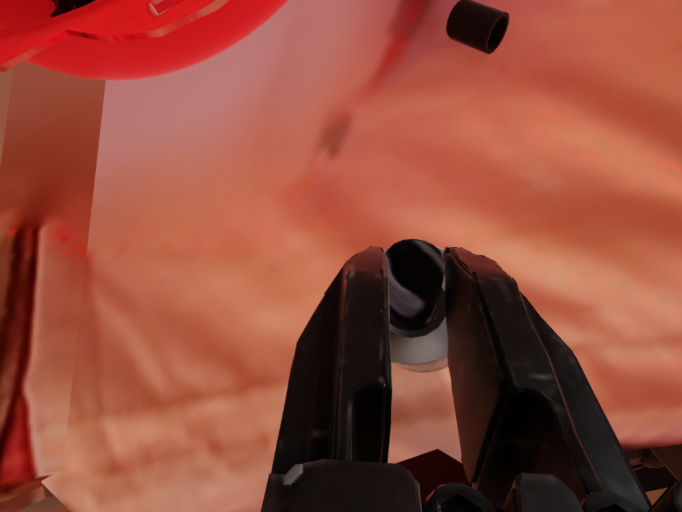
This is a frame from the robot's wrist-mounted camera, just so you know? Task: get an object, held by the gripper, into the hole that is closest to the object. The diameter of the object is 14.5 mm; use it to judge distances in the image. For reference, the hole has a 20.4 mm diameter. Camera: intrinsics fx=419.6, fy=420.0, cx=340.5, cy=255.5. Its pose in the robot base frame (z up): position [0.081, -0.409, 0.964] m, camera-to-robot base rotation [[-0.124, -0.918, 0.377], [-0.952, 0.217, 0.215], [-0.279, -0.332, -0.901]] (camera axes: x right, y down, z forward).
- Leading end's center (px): (409, 307)
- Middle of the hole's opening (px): (411, 300)
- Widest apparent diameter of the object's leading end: 56 px
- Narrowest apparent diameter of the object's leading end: 43 px
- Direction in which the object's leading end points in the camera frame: [0.05, 0.72, 0.70]
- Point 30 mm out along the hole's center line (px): (393, 267)
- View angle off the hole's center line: 15°
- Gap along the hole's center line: 5.5 mm
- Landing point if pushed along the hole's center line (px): (411, 312)
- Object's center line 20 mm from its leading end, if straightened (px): (397, 288)

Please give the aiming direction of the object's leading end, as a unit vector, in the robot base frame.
[-0.40, 0.26, -0.88]

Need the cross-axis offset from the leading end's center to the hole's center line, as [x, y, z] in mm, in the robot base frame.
[3.3, -0.5, 0.0]

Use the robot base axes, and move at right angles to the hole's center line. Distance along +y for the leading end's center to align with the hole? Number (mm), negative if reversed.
-0.5

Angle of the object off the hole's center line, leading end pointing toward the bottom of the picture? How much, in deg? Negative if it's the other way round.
+25

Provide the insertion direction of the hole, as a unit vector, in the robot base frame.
[0.00, 0.00, -1.00]

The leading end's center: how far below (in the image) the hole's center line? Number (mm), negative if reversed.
+3.4

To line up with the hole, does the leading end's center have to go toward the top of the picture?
Yes

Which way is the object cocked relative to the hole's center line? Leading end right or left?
Left

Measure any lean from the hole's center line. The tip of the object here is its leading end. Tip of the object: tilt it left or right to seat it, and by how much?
Right by 12°
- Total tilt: 28°
